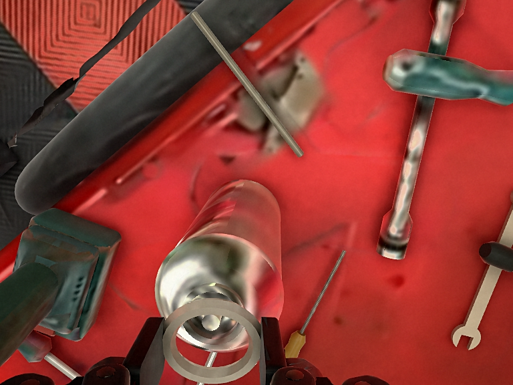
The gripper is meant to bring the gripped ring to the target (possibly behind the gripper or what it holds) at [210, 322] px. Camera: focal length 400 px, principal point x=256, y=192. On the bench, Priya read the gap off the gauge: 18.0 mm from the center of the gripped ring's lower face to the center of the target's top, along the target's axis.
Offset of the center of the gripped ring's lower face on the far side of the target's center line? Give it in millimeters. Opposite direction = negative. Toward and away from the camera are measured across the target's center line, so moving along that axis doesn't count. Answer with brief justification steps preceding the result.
Leading end at x=213, y=337, target at x=210, y=322
Gap along the axis ≈ 18.0 mm
Pushed straight on, it lands at x=219, y=313
Its miss has a component of 11.1 px closer to the camera
Scale that way ≈ 2.02 px/mm
Offset = 11.1 / 2.02 = 5.5 mm
So: -5.5
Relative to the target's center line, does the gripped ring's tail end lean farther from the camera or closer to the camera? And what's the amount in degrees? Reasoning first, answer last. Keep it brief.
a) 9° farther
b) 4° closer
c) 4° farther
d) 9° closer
Leading end at x=213, y=337
10 mm back along its center line: x=210, y=356
If it were straight, that would be at x=208, y=352
The difference has a component of 3.5 px farther from the camera
At about 2.34 px/mm, that's 3.5 / 2.34 = 1.5 mm
Its tail end leans asin(1.5 / 10) = 9° that way, so its leading end points closer to the camera
So: a
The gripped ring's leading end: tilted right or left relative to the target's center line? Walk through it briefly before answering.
Leading end at x=213, y=337
10 mm back along its center line: x=210, y=356
If it were straight, that would be at x=208, y=352
The difference has a component of 3.0 px right
At about 2.67 px/mm, that's 3.0 / 2.67 = 1.1 mm
Its tail end leans asin(1.1 / 10) = 6° that way, so its leading end points left
So: left
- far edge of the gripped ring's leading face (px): x=201, y=373
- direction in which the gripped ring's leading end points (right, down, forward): [-0.02, -0.39, 0.92]
